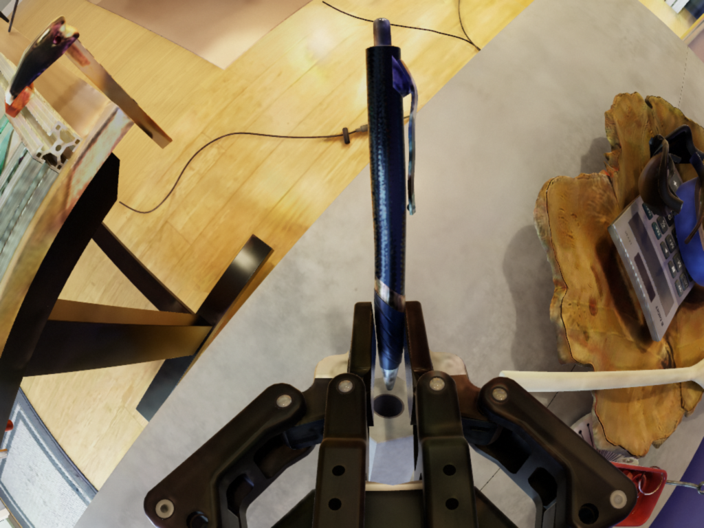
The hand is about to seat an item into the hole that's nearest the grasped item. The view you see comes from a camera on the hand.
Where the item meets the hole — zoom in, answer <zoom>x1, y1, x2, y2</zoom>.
<zoom>310, 310, 440, 440</zoom>
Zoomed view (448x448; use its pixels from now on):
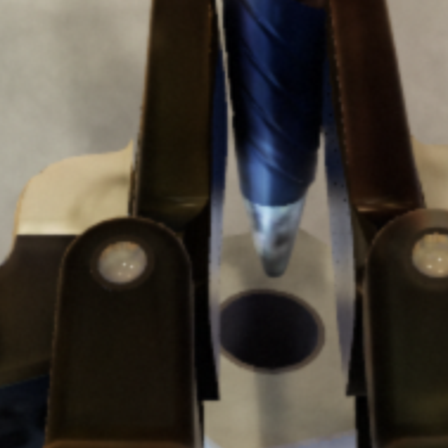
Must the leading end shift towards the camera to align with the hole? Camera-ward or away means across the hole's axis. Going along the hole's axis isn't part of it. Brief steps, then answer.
Leading end at (274, 270), hole at (267, 330)
Gap along the axis ≈ 4.2 mm
Pushed straight in, it lands at (270, 291)
Its miss has a component of 38.2 px away from the camera
Scale that way ≈ 5.44 px/mm
Offset = 38.2 / 5.44 = 7.0 mm
So: yes
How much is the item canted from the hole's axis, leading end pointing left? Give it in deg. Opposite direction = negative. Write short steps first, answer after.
Leading end at (274, 270)
30 mm back along its center line: (276, 86)
If it were straight, that would be at (304, 86)
The difference has a component of 27.2 px left
At about 8.61 px/mm, that's 27.2 / 8.61 = 3.2 mm
Its rear end leans asin(3.2 / 30) = 6° that way, so its leading end points right
So: -6
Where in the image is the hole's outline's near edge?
(260, 368)
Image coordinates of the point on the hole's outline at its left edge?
(215, 321)
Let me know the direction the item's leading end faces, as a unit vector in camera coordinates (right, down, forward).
[0.05, 0.91, 0.41]
